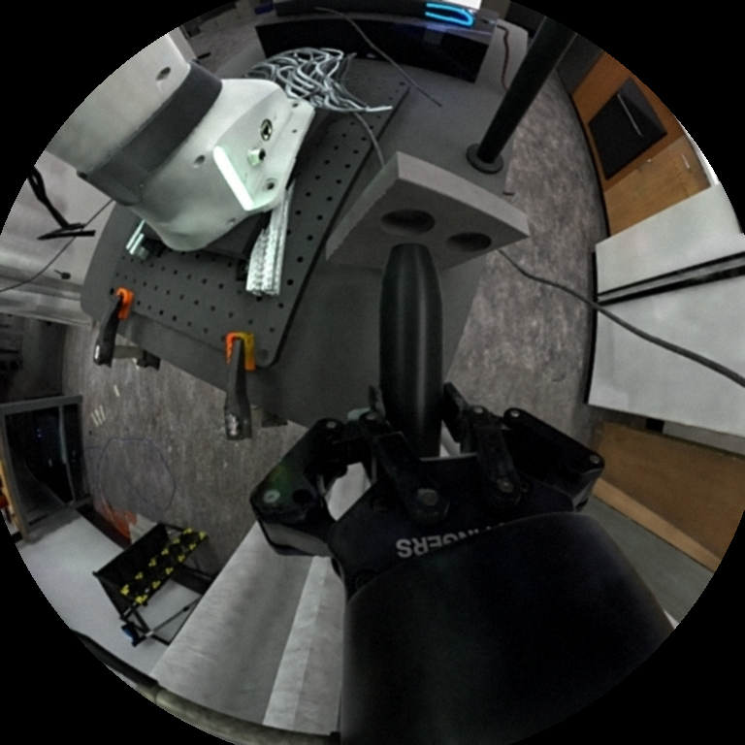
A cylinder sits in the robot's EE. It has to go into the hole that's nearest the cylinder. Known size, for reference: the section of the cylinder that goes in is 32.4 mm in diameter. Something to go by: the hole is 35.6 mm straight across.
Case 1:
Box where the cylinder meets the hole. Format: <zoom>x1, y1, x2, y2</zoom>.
<zoom>270, 150, 550, 430</zoom>
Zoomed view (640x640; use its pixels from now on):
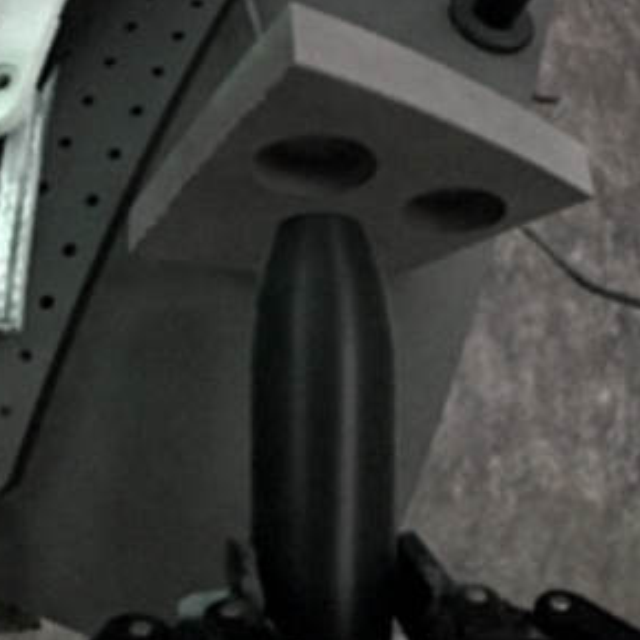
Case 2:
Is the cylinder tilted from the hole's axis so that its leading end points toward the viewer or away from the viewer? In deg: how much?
Toward, 4 deg
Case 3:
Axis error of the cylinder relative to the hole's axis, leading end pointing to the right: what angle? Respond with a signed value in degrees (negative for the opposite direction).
+1
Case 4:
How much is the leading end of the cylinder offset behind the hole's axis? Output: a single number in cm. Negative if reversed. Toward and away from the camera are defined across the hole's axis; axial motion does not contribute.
+0.25
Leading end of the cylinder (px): (319, 224)
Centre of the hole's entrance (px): (314, 167)
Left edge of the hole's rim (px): (249, 170)
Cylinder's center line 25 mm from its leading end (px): (321, 312)
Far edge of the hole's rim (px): (315, 195)
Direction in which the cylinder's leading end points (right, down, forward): [-0.01, -1.00, -0.09]
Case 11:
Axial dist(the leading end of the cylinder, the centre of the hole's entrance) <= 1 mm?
No
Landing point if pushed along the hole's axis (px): (316, 171)
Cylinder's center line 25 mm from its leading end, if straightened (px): (322, 310)
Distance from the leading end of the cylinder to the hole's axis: 0.25 cm
